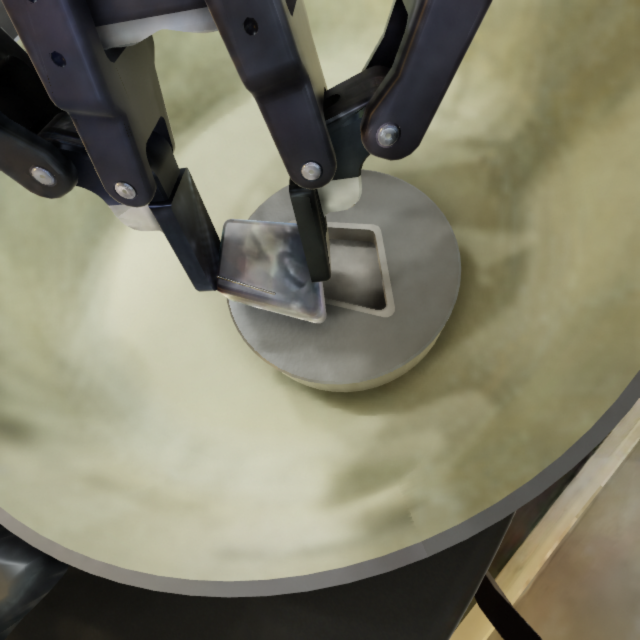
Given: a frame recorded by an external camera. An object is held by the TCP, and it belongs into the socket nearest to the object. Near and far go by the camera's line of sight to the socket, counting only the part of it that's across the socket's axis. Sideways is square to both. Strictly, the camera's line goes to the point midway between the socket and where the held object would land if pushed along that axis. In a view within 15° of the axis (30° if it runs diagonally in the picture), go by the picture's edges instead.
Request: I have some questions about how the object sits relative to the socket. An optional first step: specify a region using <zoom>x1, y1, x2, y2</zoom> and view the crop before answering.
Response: <zoom>150, 100, 490, 440</zoom>
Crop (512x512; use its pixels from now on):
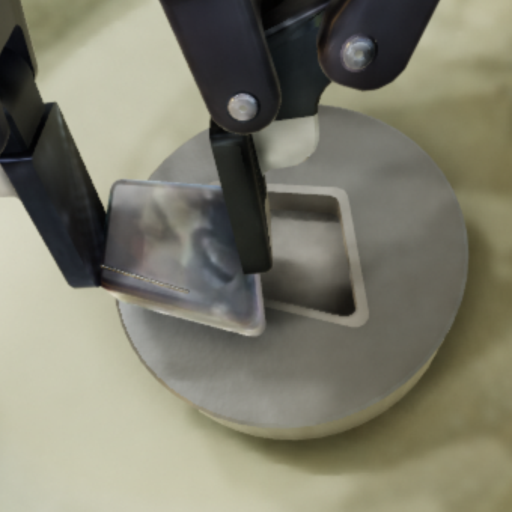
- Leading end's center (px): (195, 268)
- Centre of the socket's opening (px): (280, 248)
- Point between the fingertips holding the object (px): (177, 254)
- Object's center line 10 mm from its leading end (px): (184, 254)
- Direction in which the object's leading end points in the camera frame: [0.16, 0.24, 0.96]
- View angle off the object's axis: 26 degrees
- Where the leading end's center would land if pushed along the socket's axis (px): (200, 275)
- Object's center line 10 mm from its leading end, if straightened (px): (184, 251)
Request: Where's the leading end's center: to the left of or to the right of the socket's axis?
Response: Left
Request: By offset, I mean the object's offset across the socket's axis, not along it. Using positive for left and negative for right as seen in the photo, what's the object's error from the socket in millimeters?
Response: +23.1 mm
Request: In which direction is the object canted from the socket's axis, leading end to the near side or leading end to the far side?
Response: Far side
